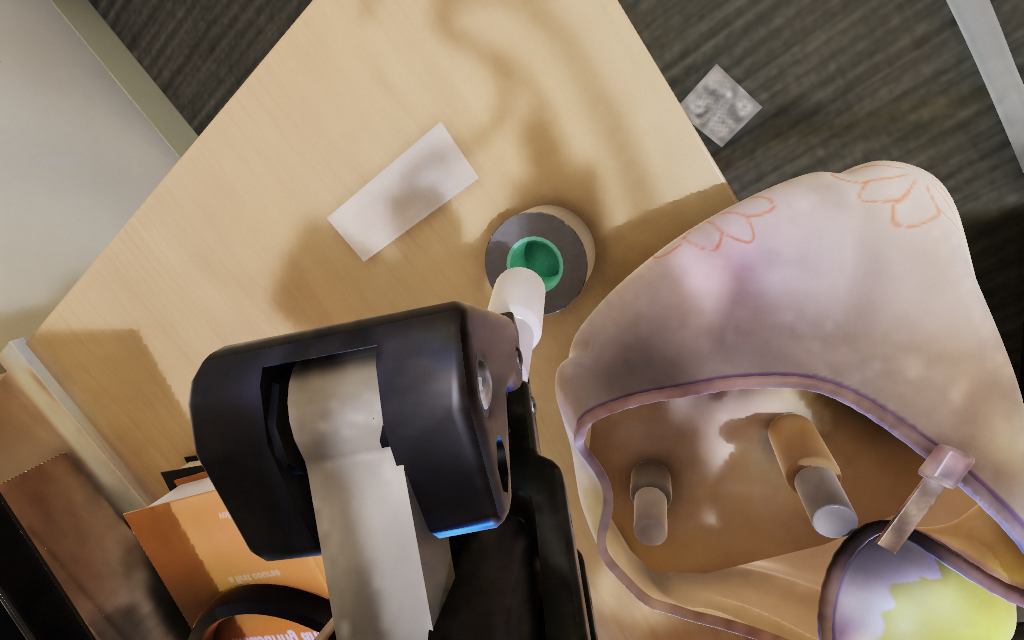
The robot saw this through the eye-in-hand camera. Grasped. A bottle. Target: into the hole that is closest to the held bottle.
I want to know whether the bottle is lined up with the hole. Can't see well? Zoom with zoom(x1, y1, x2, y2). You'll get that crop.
zoom(480, 190, 640, 350)
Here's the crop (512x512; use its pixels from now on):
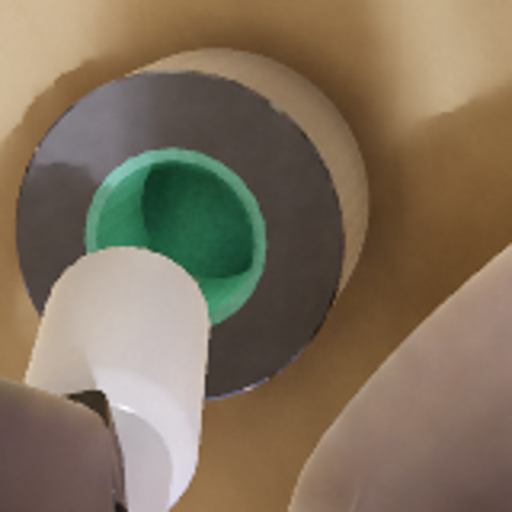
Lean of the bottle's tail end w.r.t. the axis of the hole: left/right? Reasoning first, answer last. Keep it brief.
Leading end at (128, 317)
20 mm back along its center line: (112, 400)
If it were straight, that would be at (81, 363)
The difference has a component of 29.2 px right
At about 8.72 px/mm, that's 29.2 / 8.72 = 3.3 mm
Its tail end leans asin(3.3 / 20) = 9° that way, so its leading end points left
=> Right
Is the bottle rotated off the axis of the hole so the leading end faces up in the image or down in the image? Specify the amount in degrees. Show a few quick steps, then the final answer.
Leading end at (128, 317)
20 mm back along its center line: (112, 400)
If it were straight, that would be at (81, 363)
The difference has a component of 36.1 px down in the image
At about 8.62 px/mm, that's 36.1 / 8.62 = 4.2 mm
Its tail end leans asin(4.2 / 20) = 12° that way, so its leading end points up in the image
=> Up, 12 deg
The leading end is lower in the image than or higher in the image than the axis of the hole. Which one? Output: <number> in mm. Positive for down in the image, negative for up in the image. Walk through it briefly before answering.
Leading end at (128, 317), hole at (174, 241)
Gap along the axis ≈ 60.1 mm
Pushed straight in, it lands at (226, 220)
Its miss has a component of 24.1 px up in the image
Scale that way ≈ 6.23 px/mm
Offset = 24.1 / 6.23 = 3.9 mm
=> -3.9
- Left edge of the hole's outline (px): (96, 237)
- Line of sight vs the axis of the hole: 18 deg
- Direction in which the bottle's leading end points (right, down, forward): [0.10, -0.51, 0.85]
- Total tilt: 16 deg
